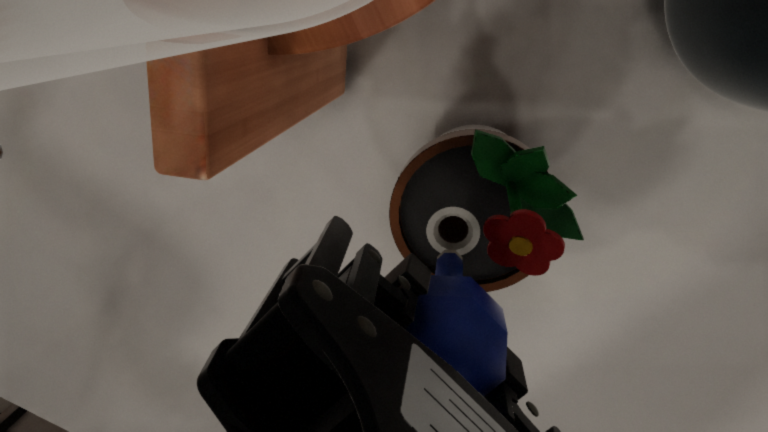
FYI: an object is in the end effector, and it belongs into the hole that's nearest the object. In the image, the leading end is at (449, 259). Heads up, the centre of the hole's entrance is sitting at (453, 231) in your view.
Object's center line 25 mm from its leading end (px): (448, 280)
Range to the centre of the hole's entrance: 23.1 cm
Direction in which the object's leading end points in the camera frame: [0.13, -0.23, 0.97]
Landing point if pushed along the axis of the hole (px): (450, 253)
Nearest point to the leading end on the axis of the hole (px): (452, 237)
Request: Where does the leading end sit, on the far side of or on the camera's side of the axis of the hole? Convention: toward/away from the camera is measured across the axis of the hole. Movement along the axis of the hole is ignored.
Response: Far side
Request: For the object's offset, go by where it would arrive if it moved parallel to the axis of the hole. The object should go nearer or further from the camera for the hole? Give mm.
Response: Nearer, 9.7 mm.
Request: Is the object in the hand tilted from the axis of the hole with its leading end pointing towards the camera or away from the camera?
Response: Away
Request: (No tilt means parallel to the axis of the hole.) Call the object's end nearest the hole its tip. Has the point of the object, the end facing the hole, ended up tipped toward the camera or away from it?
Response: Away from it
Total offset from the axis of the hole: 9.7 mm
